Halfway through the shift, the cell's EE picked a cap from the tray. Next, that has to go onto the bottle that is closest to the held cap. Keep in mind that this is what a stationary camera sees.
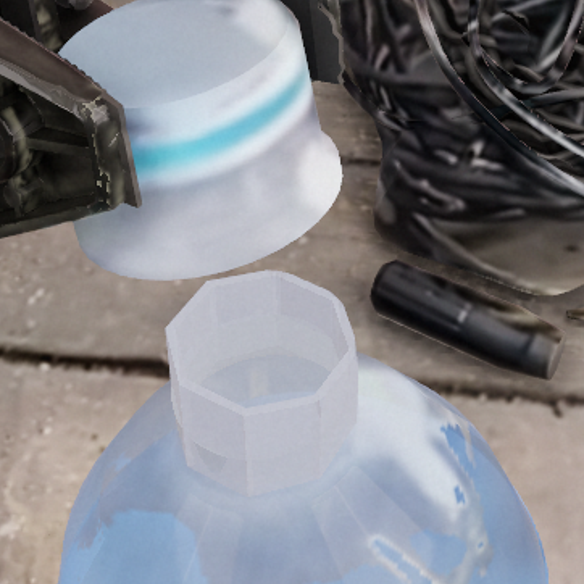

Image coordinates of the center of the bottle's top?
[259, 339]

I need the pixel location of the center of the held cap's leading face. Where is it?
[208, 197]

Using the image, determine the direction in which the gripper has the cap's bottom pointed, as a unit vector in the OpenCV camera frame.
[0.21, 0.77, 0.60]

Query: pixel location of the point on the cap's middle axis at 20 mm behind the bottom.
[169, 59]

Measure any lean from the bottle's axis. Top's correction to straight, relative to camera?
11.6° toward the camera.

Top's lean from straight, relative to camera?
11.6° away from the camera.

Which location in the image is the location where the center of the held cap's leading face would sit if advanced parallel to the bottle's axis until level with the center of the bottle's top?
[219, 371]

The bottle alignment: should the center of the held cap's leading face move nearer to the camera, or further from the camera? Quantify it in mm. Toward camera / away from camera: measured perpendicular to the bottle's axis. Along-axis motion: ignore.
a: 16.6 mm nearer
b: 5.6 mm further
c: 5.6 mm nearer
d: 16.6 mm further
b

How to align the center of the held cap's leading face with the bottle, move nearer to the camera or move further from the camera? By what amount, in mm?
Further, 5.6 mm

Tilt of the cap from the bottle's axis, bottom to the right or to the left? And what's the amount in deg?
Right, 10.4°

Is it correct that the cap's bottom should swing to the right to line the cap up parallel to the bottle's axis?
No
